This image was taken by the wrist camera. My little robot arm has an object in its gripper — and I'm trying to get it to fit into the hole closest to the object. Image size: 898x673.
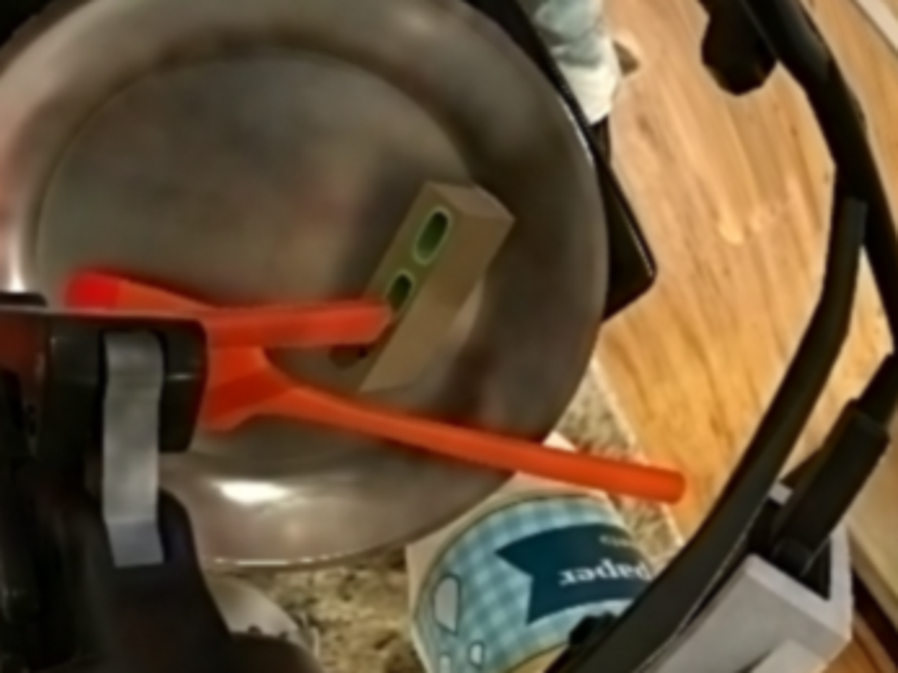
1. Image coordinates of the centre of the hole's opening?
(396, 297)
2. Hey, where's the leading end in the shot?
(383, 320)
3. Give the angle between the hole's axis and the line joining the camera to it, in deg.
40
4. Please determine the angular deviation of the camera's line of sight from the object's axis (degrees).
45
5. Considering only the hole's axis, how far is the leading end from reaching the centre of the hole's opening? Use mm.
9 mm
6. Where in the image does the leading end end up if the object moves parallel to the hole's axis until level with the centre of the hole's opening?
(398, 319)
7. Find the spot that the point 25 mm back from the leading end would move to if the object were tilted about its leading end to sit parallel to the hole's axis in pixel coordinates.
(341, 322)
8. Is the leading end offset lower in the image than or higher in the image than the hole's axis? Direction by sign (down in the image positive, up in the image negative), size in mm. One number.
9
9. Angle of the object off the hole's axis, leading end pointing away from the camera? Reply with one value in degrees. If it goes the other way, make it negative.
-4
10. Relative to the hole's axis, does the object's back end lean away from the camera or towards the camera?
Away
